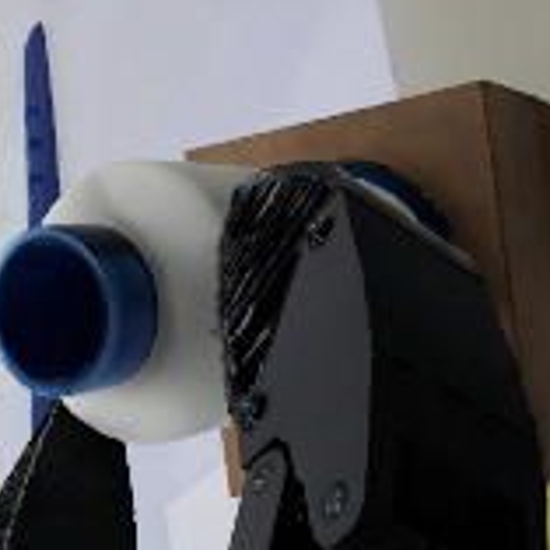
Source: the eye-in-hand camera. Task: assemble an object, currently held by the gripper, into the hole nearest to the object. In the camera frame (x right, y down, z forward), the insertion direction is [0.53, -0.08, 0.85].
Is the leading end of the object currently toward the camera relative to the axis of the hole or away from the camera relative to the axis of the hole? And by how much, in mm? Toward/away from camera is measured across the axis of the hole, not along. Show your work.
Leading end at (351, 282), hole at (346, 280)
Gap along the axis ≈ 2.7 mm
Pushed straight in, it lands at (356, 281)
Its miss has a component of 9.9 px toward the camera
Scale that way ≈ 3.51 px/mm
Offset = 9.9 / 3.51 = 2.8 mm
So: toward, 2.8 mm
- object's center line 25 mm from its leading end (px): (303, 287)
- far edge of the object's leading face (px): (255, 291)
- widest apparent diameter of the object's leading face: 228 px
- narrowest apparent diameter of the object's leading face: 204 px
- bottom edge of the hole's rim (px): (358, 400)
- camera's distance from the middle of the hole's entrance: 27.3 cm
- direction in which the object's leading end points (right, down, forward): [0.53, -0.09, 0.84]
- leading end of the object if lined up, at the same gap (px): (341, 281)
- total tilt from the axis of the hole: 0 degrees
